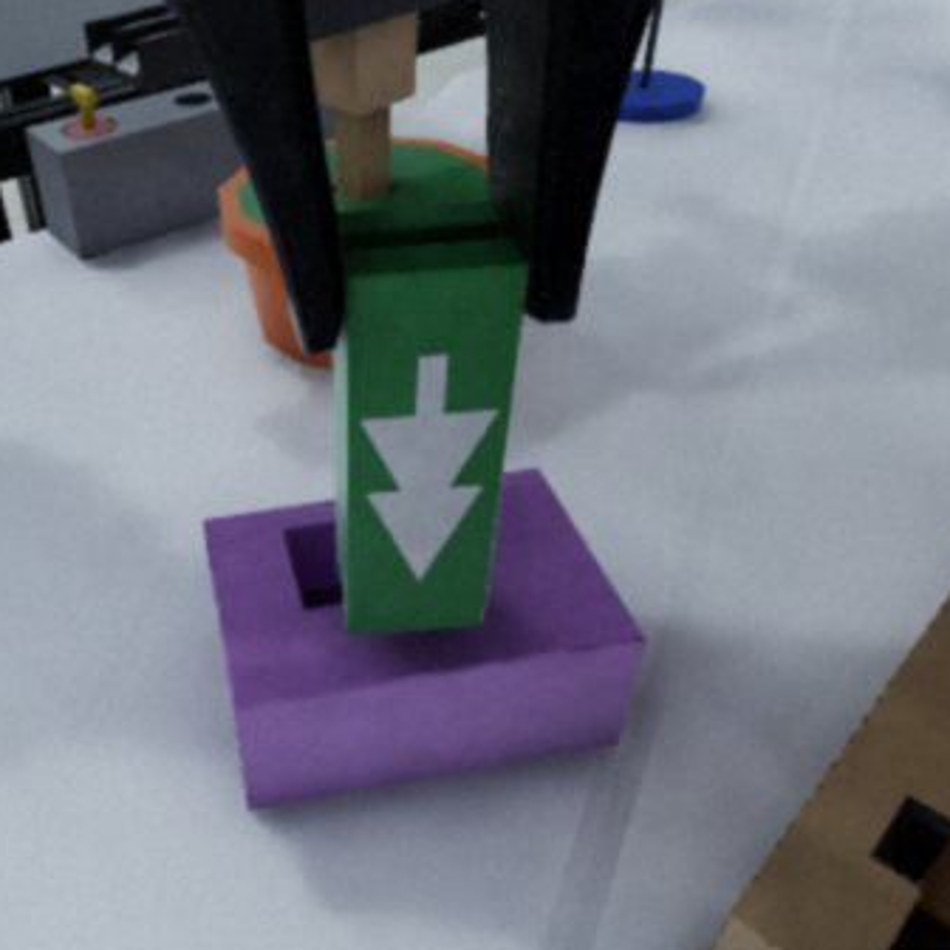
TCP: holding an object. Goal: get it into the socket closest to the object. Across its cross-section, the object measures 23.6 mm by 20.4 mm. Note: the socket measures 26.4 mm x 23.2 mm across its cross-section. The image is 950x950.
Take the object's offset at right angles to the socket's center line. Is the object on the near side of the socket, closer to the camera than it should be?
Yes
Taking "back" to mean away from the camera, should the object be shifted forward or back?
back
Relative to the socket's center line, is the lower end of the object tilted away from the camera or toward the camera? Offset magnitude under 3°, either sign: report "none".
none
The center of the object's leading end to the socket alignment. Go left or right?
Left
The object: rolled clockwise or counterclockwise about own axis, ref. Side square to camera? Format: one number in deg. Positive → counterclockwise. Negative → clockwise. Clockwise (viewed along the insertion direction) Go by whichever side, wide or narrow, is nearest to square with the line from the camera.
+11
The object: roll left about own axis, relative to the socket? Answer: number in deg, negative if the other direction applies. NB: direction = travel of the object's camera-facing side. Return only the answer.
+6
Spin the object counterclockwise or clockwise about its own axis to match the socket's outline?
Counterclockwise
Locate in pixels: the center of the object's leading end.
(406, 591)
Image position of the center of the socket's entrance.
(357, 557)
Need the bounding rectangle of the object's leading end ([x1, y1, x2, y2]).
[335, 547, 483, 638]
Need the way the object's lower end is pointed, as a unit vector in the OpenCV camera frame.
[0.06, 0.77, 0.63]
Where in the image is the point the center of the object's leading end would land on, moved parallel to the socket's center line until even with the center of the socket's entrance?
(405, 615)
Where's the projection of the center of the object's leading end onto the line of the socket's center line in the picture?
(357, 534)
